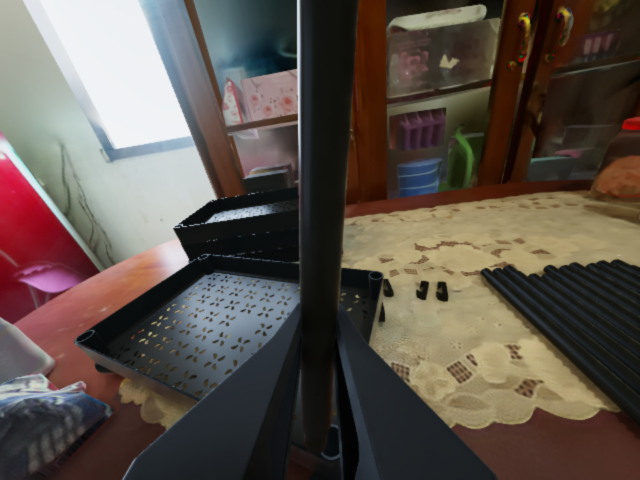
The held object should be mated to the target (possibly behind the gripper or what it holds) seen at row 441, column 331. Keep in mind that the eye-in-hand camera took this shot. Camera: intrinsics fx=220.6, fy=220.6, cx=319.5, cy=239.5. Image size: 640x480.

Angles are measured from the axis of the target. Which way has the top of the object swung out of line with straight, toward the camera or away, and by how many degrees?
Away from the camera, 3°
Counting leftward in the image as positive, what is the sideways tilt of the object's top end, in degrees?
-11°
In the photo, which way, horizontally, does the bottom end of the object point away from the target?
Left
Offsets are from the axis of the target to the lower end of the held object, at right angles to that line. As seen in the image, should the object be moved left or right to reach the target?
Right
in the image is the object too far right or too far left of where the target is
too far left
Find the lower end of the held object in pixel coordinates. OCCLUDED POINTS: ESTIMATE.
(315, 440)
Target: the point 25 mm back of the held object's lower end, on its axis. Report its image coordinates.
(316, 412)
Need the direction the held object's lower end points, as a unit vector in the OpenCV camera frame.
[-0.02, 0.93, 0.36]
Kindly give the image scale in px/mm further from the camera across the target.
2.0
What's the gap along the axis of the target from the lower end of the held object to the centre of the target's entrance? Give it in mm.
7 mm
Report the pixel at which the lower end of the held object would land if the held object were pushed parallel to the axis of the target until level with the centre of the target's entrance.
(317, 446)
